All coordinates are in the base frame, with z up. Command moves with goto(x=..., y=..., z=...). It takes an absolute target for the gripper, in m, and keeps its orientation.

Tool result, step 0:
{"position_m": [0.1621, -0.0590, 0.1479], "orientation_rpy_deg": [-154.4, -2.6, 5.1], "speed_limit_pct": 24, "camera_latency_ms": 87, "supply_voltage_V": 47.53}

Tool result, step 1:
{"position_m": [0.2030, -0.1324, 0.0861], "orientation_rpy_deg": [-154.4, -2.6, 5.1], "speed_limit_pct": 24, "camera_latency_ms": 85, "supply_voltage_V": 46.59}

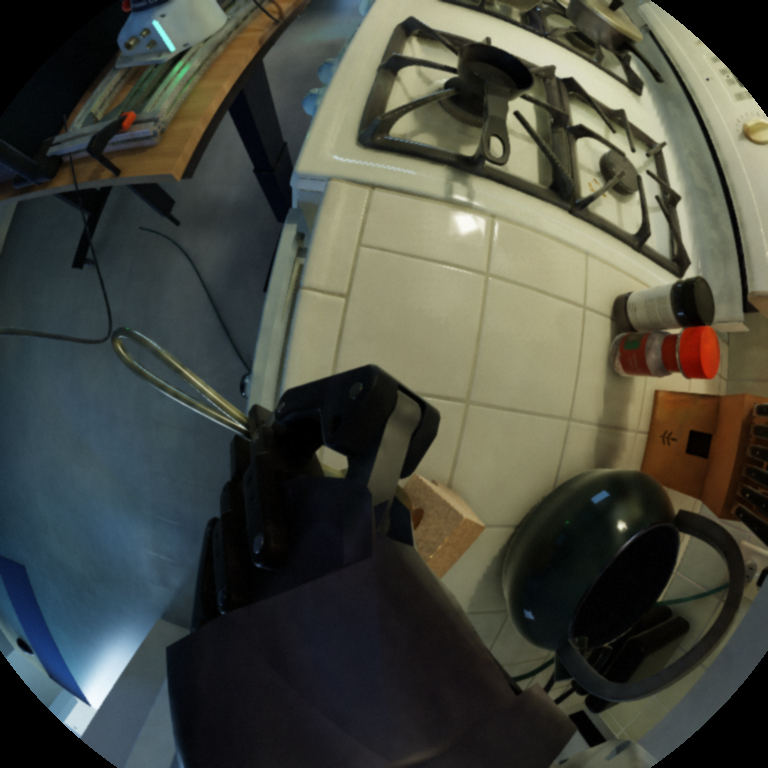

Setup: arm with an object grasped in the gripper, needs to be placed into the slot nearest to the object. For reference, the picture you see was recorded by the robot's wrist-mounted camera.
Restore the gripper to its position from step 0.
goto(x=0.1621, y=-0.0590, z=0.1479)
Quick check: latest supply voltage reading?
46.59 V
